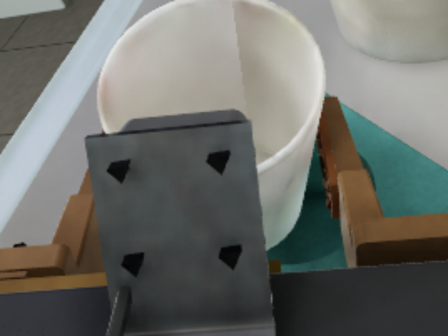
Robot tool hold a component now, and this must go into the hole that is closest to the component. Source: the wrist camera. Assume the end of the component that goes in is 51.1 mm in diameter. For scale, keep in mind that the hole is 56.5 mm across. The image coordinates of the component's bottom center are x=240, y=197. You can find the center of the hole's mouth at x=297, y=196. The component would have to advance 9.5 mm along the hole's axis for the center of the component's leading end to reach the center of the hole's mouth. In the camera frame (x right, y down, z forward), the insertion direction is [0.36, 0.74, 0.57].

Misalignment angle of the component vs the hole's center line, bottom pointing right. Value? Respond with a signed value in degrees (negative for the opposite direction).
-7
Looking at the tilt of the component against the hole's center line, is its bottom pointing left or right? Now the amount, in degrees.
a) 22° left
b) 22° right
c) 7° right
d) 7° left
d
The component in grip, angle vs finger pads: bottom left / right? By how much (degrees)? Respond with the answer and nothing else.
0°
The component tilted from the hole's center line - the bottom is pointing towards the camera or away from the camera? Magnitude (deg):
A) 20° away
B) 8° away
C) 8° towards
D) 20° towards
A
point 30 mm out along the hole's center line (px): x=271, y=140
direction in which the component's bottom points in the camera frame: [0.14, 0.57, 0.81]
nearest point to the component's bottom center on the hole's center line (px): x=289, y=179
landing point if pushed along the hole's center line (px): x=249, y=213
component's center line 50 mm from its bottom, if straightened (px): x=187, y=97
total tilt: 21°
